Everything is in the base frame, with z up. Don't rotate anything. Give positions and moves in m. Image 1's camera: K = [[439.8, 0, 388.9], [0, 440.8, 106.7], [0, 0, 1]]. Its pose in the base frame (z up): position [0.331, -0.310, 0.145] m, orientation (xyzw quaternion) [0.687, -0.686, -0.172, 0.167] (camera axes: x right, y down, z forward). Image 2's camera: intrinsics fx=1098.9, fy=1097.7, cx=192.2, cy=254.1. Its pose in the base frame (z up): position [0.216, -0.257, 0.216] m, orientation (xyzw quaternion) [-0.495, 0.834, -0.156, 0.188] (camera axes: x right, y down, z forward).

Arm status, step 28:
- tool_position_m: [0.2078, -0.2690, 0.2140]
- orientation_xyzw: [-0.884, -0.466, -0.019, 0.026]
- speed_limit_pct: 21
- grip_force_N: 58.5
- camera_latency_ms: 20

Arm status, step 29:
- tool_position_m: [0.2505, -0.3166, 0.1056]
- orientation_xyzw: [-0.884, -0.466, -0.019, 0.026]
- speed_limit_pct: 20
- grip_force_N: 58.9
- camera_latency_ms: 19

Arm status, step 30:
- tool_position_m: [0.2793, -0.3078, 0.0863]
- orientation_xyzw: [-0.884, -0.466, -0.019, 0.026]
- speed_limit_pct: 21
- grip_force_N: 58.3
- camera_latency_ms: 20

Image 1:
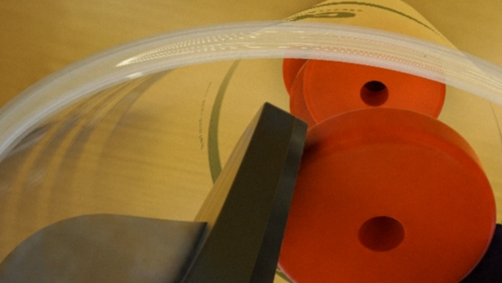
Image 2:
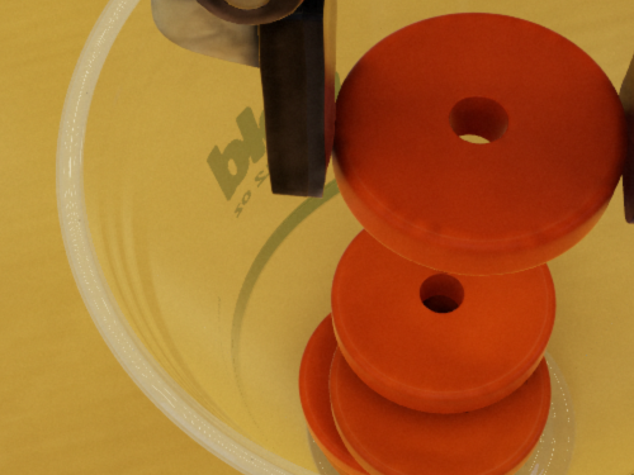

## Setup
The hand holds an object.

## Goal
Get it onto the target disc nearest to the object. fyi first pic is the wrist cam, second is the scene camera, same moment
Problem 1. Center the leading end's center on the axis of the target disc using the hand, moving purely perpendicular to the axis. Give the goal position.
[0.2793, -0.3053, 0.0863]
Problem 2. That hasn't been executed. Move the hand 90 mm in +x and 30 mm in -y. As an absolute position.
[0.3693, -0.3378, 0.0863]
